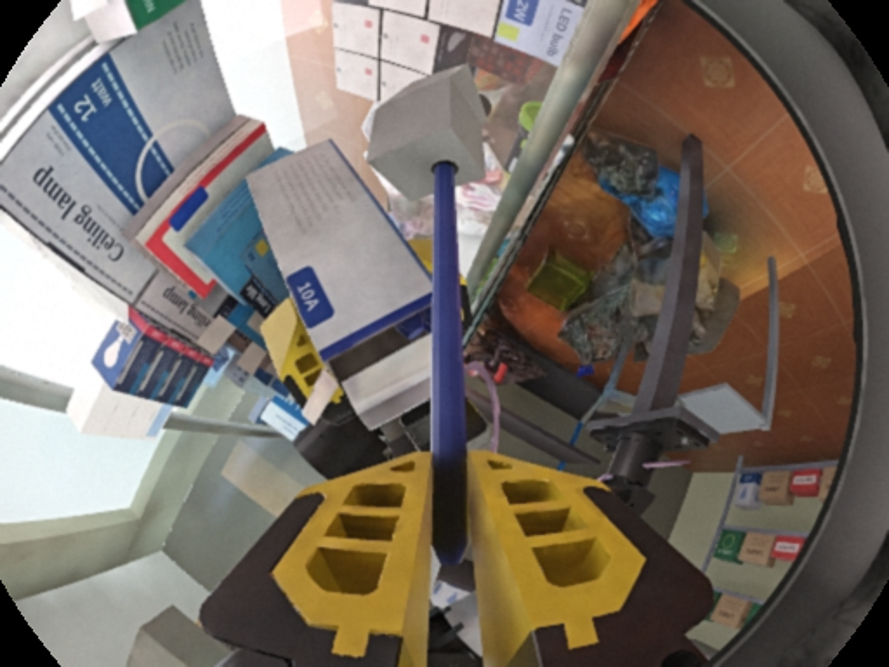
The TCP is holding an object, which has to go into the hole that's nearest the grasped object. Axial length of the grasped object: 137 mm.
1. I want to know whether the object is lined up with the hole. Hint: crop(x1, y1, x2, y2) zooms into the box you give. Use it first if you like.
crop(360, 120, 540, 300)
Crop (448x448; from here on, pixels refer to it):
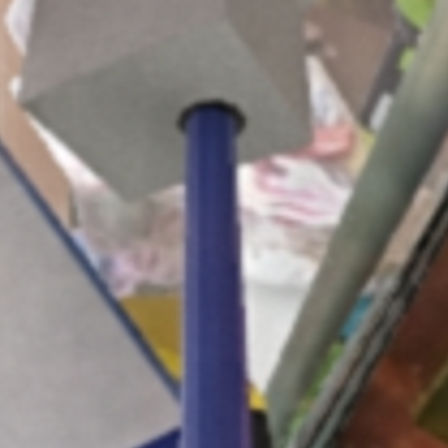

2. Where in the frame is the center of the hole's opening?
[211, 122]

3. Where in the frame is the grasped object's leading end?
[210, 125]

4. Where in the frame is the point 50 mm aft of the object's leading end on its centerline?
[214, 386]

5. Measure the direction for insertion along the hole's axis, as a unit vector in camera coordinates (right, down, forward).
[0.01, -0.97, 0.26]

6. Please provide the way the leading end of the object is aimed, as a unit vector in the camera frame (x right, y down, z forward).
[-0.01, -0.94, 0.35]

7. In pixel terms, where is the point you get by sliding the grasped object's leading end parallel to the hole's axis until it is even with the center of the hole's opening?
[210, 121]

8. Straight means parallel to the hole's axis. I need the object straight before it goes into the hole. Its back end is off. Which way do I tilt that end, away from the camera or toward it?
Away from the camera.

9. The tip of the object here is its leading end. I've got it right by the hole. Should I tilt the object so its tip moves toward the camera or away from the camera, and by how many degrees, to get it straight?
Tip toward the camera, 6°

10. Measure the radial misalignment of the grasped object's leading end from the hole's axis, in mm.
0 mm
